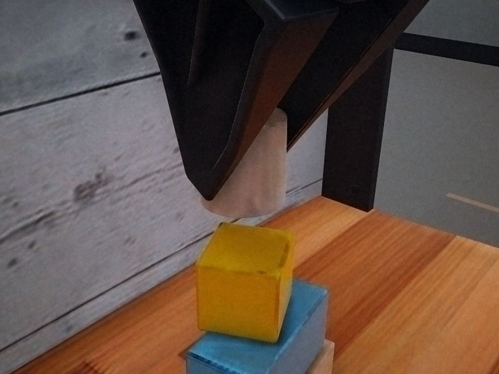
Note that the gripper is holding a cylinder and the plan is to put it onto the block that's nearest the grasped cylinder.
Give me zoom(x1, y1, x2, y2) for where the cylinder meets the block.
zoom(130, 100, 330, 300)
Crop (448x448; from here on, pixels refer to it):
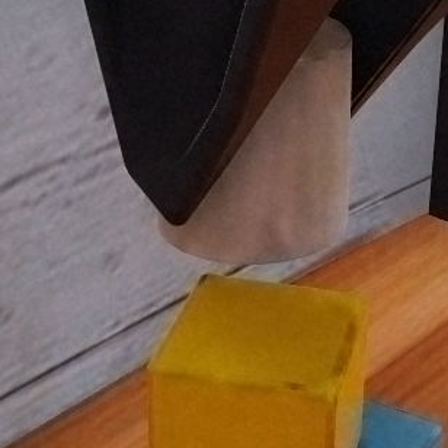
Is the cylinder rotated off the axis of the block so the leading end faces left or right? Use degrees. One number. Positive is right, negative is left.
1
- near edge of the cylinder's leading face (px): (250, 268)
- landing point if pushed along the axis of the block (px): (250, 321)
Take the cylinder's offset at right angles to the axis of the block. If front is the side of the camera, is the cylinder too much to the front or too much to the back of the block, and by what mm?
Too much to the back, 1.4 mm.
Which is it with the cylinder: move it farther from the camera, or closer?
Move it closer to the camera, 1.4 mm.
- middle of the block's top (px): (262, 326)
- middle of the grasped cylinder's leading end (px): (252, 223)
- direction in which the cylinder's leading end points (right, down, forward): [0.01, 0.91, 0.42]
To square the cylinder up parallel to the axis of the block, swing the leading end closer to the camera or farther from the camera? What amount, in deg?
2° farther
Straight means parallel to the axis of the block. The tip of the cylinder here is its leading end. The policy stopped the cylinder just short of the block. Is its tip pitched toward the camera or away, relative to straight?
Its tip is pitched toward the camera.
